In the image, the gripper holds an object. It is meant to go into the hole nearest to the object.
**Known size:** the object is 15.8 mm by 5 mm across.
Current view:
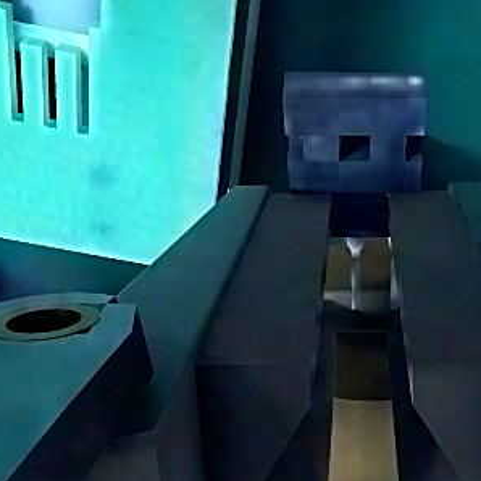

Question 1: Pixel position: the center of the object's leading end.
(356, 308)

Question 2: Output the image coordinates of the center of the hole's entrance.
(376, 310)

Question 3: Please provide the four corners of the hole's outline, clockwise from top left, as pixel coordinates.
(312, 292), (443, 293), (444, 329), (306, 328)

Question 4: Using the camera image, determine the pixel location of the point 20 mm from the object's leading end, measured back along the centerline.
(355, 200)

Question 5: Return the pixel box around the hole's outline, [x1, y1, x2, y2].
[306, 292, 444, 329]

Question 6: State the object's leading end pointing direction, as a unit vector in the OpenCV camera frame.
[0.01, 0.62, 0.78]

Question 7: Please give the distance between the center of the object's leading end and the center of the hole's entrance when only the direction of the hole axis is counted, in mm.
2.7

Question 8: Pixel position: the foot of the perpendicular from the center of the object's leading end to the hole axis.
(376, 295)

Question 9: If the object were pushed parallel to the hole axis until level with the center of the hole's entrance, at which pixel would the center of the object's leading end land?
(356, 323)

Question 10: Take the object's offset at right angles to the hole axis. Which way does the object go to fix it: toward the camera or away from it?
Away from the camera, 3.0 mm.

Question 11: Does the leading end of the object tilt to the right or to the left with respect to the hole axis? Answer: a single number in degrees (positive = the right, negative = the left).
-1

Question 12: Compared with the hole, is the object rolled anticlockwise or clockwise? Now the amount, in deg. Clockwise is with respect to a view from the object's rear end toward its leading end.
2° anticlockwise

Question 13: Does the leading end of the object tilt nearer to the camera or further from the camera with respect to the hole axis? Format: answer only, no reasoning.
Further

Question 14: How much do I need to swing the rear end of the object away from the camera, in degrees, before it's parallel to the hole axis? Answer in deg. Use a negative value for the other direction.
12

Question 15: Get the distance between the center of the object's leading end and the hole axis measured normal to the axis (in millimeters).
4.2
